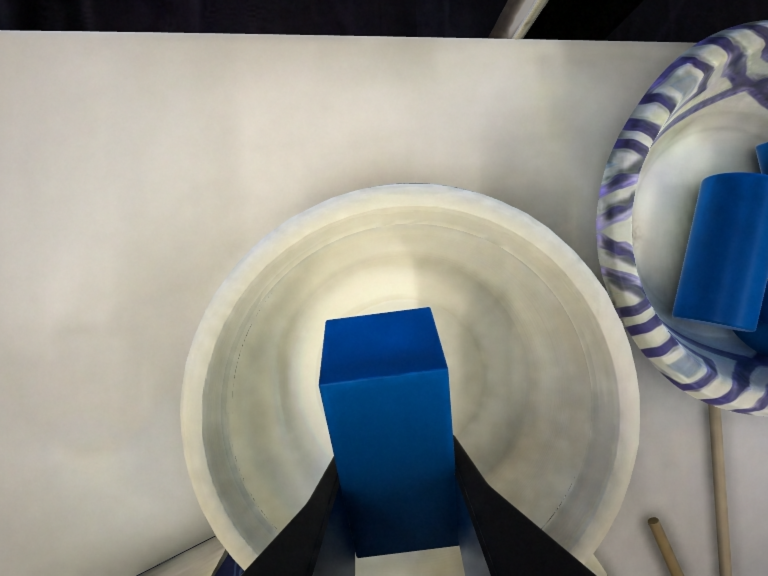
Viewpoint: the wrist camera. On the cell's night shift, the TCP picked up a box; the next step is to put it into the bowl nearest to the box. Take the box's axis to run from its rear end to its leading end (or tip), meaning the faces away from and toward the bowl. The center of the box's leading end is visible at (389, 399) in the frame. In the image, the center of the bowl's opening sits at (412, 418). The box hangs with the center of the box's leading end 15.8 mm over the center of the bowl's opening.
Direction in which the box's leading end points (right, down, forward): [-0.05, -0.44, 0.90]
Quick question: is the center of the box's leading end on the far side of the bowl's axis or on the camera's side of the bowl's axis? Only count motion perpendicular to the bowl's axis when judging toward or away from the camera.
Camera's side
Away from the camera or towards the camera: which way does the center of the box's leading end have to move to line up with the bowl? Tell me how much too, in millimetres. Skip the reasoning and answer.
Away, 12.1 mm
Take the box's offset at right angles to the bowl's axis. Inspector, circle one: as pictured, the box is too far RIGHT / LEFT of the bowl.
Left
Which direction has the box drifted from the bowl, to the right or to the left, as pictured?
It has drifted to the left.
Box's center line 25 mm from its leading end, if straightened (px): (393, 425)
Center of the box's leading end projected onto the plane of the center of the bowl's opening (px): (388, 386)
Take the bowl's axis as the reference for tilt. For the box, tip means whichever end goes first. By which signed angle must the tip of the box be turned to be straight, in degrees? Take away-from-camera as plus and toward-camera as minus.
+24°
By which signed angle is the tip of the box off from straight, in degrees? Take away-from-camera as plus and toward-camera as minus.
-24°
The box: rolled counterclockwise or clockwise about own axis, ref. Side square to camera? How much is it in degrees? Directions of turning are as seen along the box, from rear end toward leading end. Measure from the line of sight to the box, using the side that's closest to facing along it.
Counterclockwise, 2°
